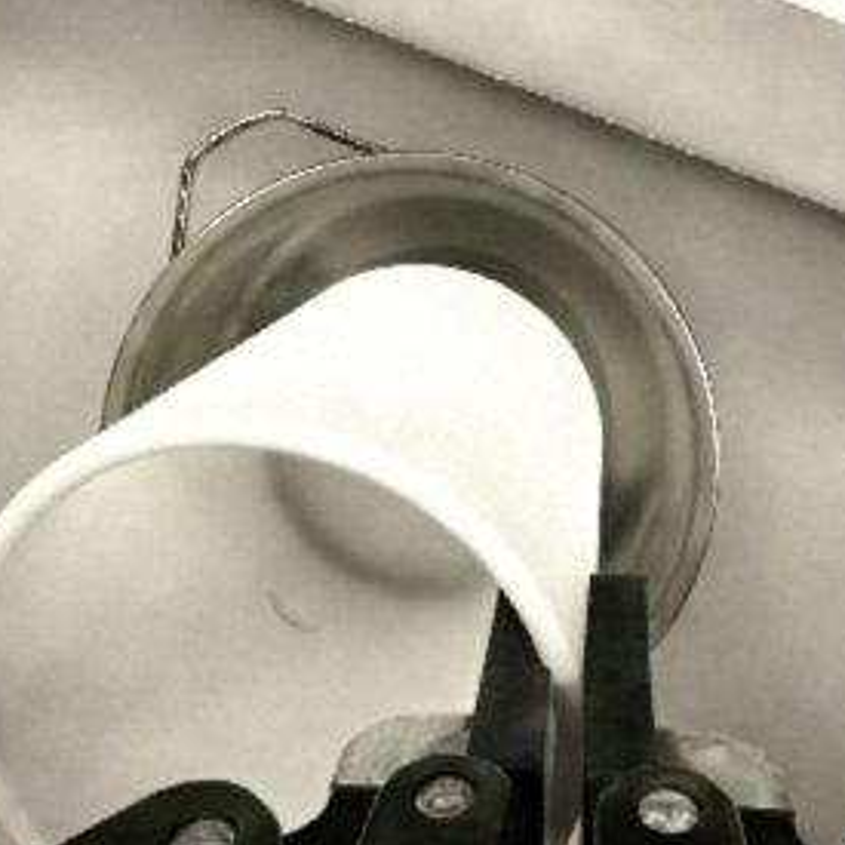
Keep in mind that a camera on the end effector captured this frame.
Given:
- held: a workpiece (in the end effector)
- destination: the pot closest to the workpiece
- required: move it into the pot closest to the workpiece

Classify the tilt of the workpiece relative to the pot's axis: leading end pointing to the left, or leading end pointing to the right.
Right
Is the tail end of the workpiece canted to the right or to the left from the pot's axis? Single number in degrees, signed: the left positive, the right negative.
6
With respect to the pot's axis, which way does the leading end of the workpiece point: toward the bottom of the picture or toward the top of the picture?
Up
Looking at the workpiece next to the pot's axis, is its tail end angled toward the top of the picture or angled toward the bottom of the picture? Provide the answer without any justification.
Down
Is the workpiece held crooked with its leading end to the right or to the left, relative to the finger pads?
Right
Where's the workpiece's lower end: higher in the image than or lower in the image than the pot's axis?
Higher
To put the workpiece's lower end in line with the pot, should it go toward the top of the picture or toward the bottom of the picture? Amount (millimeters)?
Down, 7.1 mm
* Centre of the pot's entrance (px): [408, 462]
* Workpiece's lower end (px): [427, 433]
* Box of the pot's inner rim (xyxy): [118, 173, 698, 750]
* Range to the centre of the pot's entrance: 20.6 cm
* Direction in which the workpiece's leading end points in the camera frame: [0.11, -0.25, 0.96]
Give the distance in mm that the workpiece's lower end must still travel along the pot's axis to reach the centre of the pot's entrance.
Unclear when looking along the axis: about 3 to 24 mm. A side view would help.
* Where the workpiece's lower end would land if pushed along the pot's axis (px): [432, 426]
